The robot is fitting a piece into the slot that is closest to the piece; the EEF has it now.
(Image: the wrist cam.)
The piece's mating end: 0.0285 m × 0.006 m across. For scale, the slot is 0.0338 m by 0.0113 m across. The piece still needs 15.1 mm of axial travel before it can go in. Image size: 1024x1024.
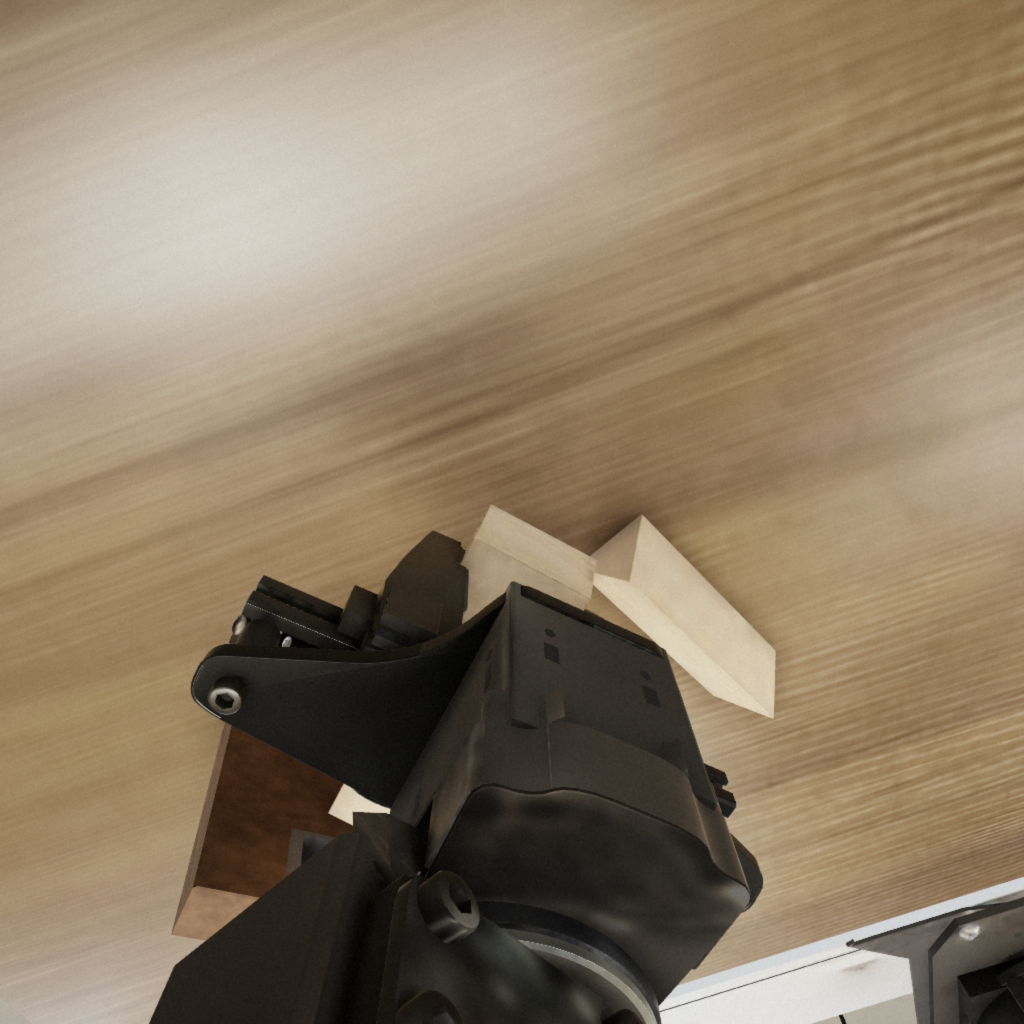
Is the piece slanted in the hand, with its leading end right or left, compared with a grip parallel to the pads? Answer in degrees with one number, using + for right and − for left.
0
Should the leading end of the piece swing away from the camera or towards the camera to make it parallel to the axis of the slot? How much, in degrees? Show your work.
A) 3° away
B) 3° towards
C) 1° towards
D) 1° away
Leading end at [378, 834]
50 mm back along its center line: [460, 689]
If it were straight, that would be at [458, 695]
The difference has a component of 7.1 px away from the camera
At about 2.48 px/mm, that's 7.1 / 2.48 = 2.9 mm
Its rear end leans asin(2.9 / 50) = 3° that way, so its leading end points towards the camera
Final answer: A
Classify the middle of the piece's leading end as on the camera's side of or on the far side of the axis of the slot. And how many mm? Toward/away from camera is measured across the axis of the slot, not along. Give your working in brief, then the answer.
Leading end at [378, 834], slot at [362, 864]
Gap along the axis ≈ 15.1 mm
Pushed straight in, it lands at [357, 871]
Its miss has a component of 8.8 px towards the camera
Scale that way ≈ 3.04 px/mm
Offset = 8.8 / 3.04 = 2.9 mm
Final answer: 2.9 mm to the camera's side
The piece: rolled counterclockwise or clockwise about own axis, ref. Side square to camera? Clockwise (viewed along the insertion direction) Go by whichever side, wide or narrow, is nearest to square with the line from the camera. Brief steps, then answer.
Across its leading end, its midline runs from [329, 809] to [427, 858]
Square to the camera, that would run from [331, 806] to [426, 862]
So it's rolled about 6° counterclockwise
Final answer: Counterclockwise
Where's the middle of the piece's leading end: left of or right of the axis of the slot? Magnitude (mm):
0.3 mm left
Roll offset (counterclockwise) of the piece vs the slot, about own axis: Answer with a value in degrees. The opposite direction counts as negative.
-18
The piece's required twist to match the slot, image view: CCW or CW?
CCW
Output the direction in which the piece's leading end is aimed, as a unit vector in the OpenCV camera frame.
[-0.45, 0.83, 0.33]
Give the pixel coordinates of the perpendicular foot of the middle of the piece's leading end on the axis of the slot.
[383, 827]
